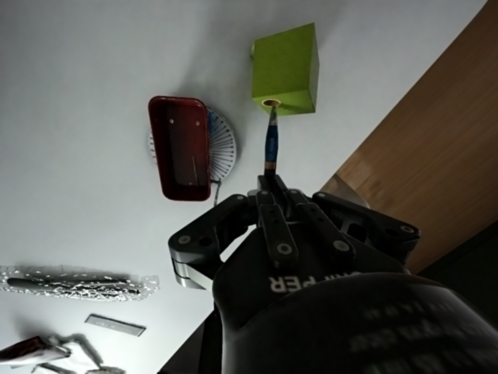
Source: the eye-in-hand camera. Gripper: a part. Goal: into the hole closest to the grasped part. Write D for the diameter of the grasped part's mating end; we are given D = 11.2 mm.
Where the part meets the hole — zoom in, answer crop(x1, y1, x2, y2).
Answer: crop(220, 80, 320, 180)
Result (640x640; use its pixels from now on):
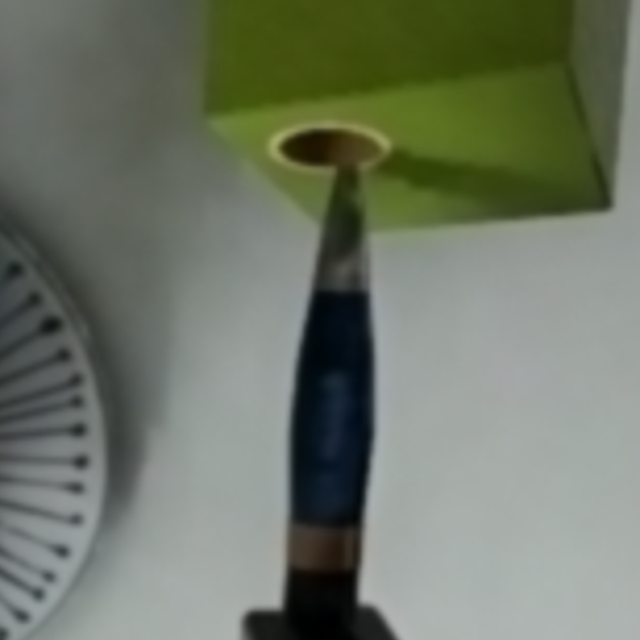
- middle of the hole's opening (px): (329, 149)
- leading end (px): (348, 163)
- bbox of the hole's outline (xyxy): [278, 128, 380, 168]
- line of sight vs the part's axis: 85 degrees
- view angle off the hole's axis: 69 degrees
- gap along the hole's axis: 1.8 mm
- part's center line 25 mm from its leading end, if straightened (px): (335, 368)
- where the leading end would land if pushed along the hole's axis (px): (349, 148)
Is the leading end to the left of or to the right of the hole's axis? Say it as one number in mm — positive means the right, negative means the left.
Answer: 2.5
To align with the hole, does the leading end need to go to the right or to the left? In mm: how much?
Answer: 2.5 mm left
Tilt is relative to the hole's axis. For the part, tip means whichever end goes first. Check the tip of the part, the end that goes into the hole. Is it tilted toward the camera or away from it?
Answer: Toward the camera
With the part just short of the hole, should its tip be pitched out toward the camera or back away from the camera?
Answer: Back away from the camera
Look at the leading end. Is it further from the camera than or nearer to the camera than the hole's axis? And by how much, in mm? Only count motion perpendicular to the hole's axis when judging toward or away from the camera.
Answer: 0.4 mm nearer
